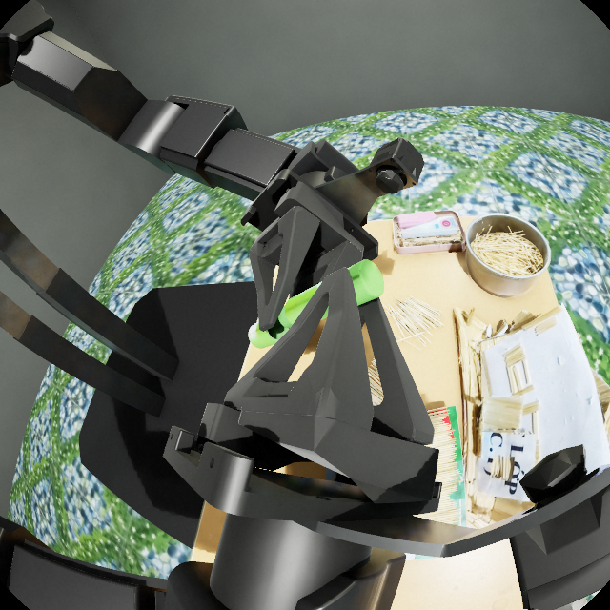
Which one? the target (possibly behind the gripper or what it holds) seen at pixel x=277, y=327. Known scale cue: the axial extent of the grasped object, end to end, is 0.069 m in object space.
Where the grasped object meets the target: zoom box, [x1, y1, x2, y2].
[210, 260, 310, 360]
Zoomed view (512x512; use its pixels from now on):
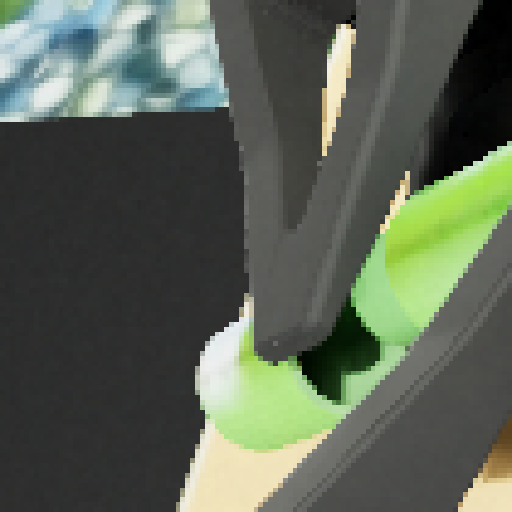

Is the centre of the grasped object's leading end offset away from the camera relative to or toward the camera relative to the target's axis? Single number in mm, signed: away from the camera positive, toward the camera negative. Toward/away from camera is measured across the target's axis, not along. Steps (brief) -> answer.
Leading end at [398, 290], target at [345, 346]
Gap along the axis ≈ 12.1 mm
Pushed straight in, it lands at [346, 316]
Its miss has a component of 14.0 px away from the camera
Scale that way ≈ 6.22 px/mm
Offset = 14.0 / 6.22 = 2.3 mm
=> 2.3

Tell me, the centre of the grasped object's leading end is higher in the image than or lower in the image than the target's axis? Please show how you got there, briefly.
Leading end at [398, 290], target at [345, 346]
Gap along the axis ≈ 12.1 mm
Pushed straight in, it lands at [346, 316]
Its miss has a component of 26.7 px up in the image
Scale that way ≈ 7.73 px/mm
Offset = 26.7 / 7.73 = 3.5 mm
=> higher

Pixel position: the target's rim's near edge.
[298, 368]

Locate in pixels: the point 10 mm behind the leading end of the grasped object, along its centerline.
[447, 267]

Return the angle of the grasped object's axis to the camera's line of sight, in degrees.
40°

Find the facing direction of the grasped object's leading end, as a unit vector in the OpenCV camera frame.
[-0.63, 0.30, 0.72]

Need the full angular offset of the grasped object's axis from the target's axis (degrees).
1°
